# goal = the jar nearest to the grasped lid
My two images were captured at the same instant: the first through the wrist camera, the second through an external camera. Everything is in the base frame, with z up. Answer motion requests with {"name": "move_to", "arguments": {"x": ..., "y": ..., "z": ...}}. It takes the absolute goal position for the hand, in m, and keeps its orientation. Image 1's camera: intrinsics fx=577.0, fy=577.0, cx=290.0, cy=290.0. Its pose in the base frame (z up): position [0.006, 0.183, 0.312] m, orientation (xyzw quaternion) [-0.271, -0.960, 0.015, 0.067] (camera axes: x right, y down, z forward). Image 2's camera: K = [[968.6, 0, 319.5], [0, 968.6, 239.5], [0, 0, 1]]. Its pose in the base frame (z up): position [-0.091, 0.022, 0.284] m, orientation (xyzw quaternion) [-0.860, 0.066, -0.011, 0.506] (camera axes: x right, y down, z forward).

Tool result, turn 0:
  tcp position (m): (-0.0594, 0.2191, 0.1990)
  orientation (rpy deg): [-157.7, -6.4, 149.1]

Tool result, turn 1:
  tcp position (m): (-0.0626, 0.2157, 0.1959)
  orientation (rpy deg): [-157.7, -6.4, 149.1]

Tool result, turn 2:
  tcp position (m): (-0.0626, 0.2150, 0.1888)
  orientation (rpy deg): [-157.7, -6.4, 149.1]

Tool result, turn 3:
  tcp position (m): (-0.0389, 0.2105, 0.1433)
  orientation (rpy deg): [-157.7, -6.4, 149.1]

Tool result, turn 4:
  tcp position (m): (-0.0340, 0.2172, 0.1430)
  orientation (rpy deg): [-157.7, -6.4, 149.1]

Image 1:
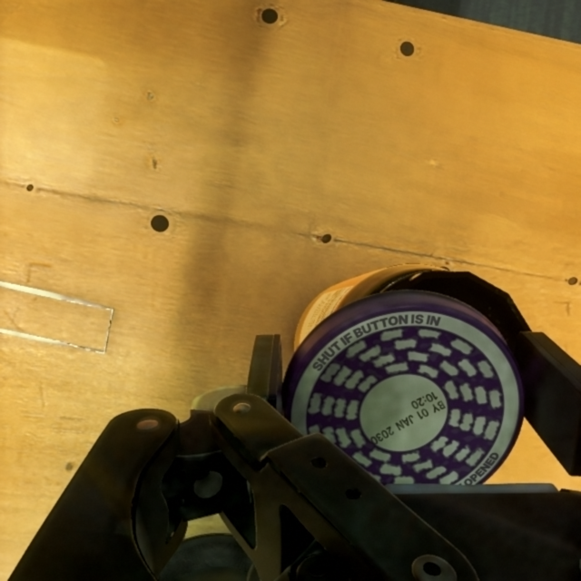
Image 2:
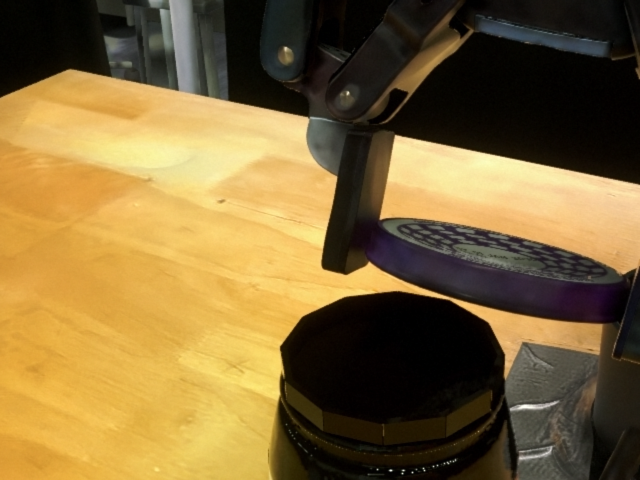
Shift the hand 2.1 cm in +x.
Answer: {"name": "move_to", "arguments": {"x": -0.0130, "y": 0.2172, "z": 0.1430}}
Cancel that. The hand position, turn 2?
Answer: (-0.0626, 0.2150, 0.1888)
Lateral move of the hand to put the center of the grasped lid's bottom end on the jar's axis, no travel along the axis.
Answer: {"name": "move_to", "arguments": {"x": -0.0599, "y": 0.2216, "z": 0.1430}}
